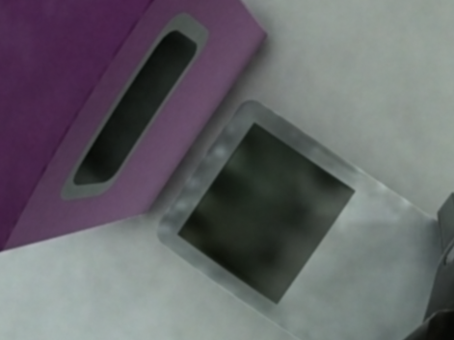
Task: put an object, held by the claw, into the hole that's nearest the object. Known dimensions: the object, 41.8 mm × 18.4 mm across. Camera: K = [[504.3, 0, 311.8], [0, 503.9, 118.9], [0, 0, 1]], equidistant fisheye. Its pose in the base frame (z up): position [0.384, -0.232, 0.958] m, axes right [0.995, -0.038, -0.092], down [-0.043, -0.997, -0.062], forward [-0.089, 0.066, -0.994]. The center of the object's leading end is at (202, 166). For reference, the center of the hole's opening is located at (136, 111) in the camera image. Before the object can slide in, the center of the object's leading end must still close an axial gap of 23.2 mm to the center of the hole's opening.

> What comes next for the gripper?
Twist the object 7 degrees counterclockwise, as seen from its back end. Then guide it straight in.
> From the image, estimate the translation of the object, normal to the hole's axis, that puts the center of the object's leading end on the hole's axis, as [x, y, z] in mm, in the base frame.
[0.2, 0.2, -0.4]
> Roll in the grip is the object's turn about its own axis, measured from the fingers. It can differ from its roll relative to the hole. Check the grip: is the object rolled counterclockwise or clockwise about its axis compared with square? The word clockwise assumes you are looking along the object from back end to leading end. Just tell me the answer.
clockwise
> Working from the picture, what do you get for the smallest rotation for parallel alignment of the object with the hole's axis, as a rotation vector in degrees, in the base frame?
[-1, -1, -1]
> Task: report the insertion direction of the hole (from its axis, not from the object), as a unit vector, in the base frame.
[-0.79, 0.61, 0.00]
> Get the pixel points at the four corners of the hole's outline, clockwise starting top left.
(170, 25), (201, 46), (111, 181), (67, 186)
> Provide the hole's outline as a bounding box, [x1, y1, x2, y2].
[67, 25, 201, 186]
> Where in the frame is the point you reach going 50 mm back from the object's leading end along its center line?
(370, 280)
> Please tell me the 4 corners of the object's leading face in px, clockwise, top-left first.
(244, 94), (252, 106), (168, 228), (148, 232)
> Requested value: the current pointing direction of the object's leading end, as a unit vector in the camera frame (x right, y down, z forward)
[-0.83, -0.56, 0.09]
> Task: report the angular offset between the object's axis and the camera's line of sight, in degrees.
78 degrees
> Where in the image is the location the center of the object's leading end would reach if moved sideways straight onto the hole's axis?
(203, 165)
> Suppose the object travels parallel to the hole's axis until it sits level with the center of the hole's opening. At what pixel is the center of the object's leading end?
(135, 112)
